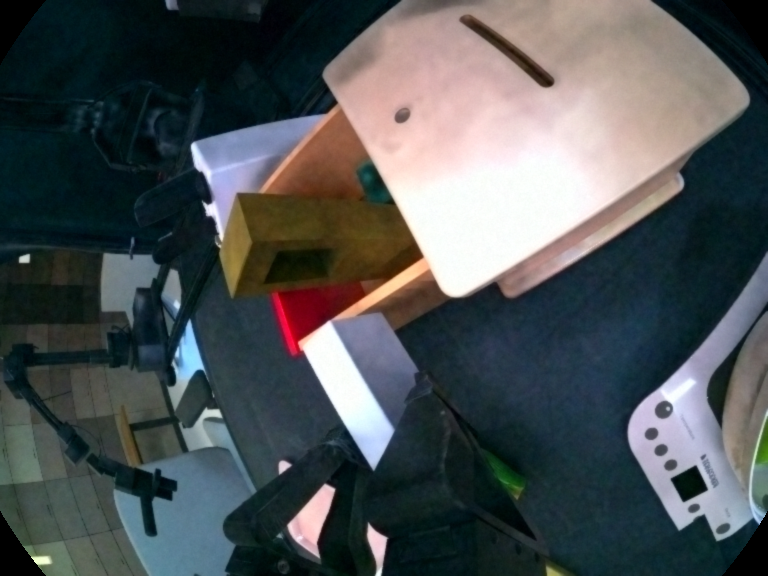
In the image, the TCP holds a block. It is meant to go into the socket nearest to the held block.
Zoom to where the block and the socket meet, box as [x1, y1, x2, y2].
[200, 180, 490, 470]
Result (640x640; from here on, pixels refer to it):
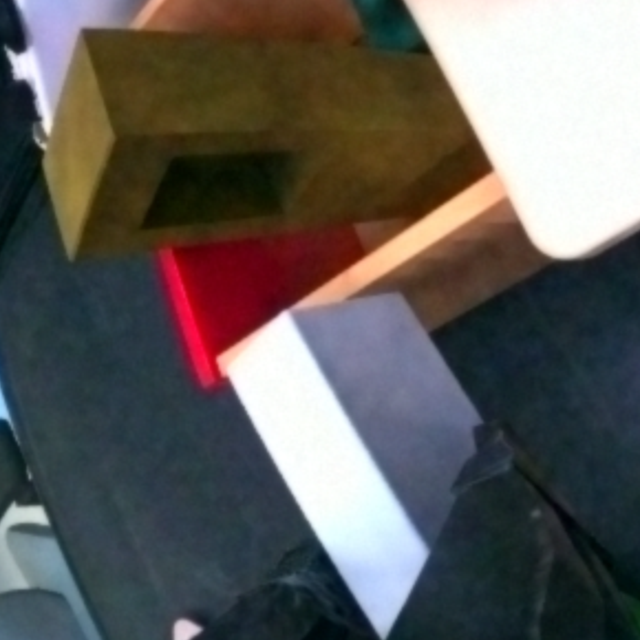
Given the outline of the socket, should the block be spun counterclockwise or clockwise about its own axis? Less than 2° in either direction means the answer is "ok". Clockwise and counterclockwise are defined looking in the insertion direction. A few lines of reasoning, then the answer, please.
Across its leading end, its midline runs from [287, 354] to [348, 297]
Matched to the socket, that would run from [294, 352] to [340, 299]
So it's rolled about 12° clockwise
Answer: counterclockwise
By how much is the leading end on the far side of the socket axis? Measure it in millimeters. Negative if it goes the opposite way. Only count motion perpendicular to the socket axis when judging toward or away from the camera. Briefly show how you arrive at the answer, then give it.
Leading end at [316, 327], socket at [237, 188]
Gap along the axis ≈ 34.1 mm
Pushed straight in, it lands at [251, 193]
Its miss has a component of 10.2 px farther from the camera
Scale that way ≈ 2.24 px/mm
Offset = 10.2 / 2.24 = 4.6 mm
Answer: 4.6
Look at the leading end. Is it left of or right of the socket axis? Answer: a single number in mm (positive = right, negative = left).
2.4
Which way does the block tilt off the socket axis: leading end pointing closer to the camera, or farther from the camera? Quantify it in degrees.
0°
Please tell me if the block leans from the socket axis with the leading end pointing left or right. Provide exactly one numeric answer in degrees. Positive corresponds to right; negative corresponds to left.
-3
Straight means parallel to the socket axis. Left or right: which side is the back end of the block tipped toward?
Right
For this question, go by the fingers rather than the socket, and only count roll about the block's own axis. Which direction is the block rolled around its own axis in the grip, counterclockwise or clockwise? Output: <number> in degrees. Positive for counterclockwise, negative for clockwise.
9
